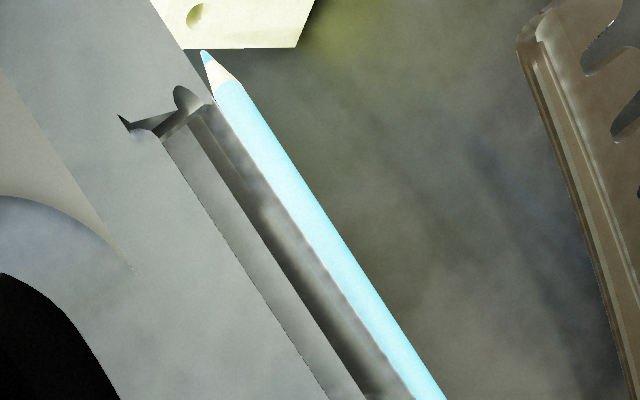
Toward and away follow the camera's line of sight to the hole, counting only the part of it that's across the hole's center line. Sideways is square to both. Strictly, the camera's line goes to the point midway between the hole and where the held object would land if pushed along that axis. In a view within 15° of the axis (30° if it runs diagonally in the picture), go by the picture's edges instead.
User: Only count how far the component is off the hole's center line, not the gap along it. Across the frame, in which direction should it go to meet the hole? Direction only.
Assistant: right
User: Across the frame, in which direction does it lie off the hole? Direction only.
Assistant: left
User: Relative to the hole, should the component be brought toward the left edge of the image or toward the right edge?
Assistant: It should be brought toward the right edge.
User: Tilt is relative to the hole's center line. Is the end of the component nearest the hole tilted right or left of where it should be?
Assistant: right
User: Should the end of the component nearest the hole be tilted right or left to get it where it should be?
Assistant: left
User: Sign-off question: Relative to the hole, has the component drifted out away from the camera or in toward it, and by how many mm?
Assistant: Out away from the camera, 3 mm
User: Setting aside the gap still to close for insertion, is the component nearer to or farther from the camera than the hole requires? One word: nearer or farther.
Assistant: farther
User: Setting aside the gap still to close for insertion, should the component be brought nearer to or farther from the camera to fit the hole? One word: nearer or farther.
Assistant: nearer
